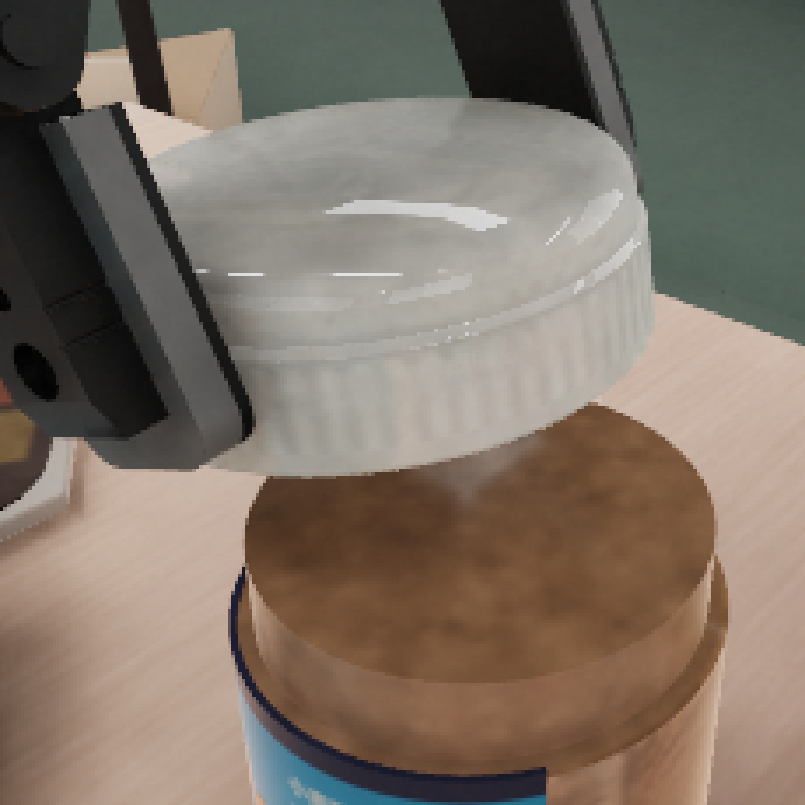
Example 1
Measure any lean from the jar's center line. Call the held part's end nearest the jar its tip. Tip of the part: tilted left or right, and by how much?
Right by 7°
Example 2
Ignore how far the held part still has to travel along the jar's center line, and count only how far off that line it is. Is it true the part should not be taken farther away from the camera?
Yes
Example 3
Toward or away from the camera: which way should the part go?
Toward the camera
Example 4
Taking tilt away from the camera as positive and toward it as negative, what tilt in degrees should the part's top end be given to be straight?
-5°
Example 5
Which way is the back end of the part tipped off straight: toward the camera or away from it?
The back end is tipped away from the camera.
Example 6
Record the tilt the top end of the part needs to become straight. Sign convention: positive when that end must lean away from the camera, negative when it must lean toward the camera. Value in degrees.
-5°
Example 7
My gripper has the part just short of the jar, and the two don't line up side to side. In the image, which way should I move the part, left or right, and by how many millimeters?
Right, 11.4 mm
